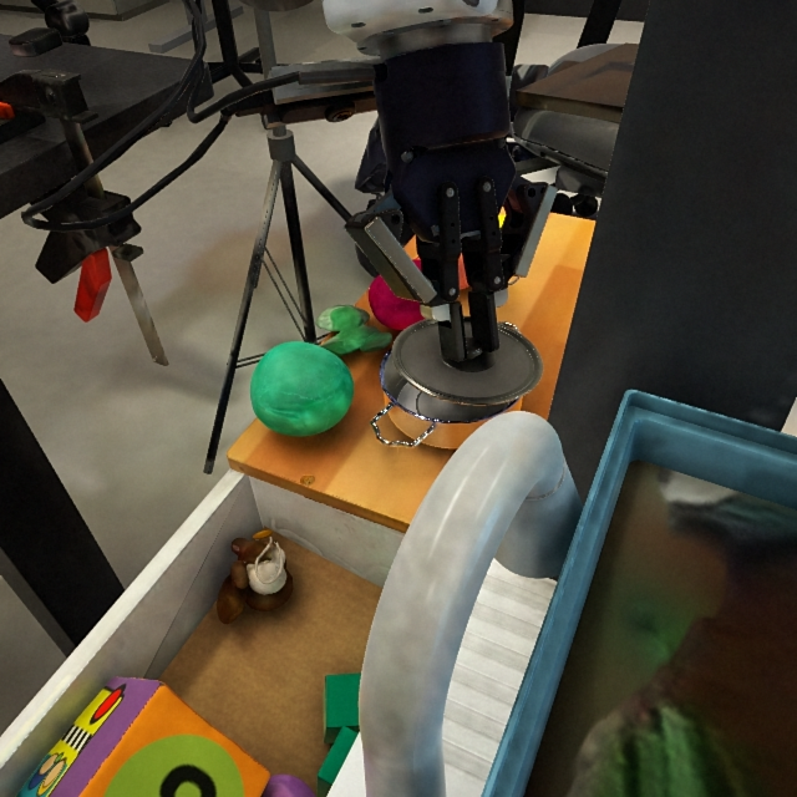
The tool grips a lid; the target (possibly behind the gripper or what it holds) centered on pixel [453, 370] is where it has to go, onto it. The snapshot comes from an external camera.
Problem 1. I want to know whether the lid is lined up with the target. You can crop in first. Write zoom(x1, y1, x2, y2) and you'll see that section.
zoom(270, 240, 560, 530)
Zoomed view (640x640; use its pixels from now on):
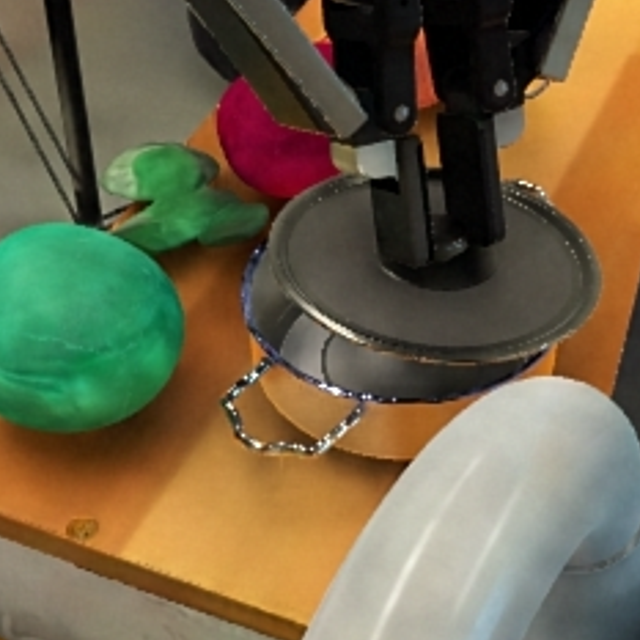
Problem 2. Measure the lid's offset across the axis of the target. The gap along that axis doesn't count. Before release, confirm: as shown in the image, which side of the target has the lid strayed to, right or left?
Right
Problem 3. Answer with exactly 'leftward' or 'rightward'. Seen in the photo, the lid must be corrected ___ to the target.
leftward
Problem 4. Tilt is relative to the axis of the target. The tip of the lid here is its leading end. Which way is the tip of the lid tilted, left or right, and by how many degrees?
Left, 5 degrees
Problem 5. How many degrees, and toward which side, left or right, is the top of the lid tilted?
5 degrees, right
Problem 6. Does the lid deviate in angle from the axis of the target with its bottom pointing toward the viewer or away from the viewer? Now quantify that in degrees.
5° toward
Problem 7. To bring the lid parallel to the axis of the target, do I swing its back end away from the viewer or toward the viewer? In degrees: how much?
5° toward
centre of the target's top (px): (404, 287)
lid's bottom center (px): (433, 261)
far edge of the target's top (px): (408, 187)
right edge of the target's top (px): (570, 293)
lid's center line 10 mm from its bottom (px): (437, 234)
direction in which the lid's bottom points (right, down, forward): [-0.06, 0.78, 0.63]
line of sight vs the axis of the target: 49°
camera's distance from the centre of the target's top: 46.2 cm
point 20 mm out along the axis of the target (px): (405, 235)
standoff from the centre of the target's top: 12 mm
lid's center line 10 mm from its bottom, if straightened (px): (434, 235)
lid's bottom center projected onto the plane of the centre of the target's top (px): (432, 291)
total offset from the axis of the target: 9 mm
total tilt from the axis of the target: 7°
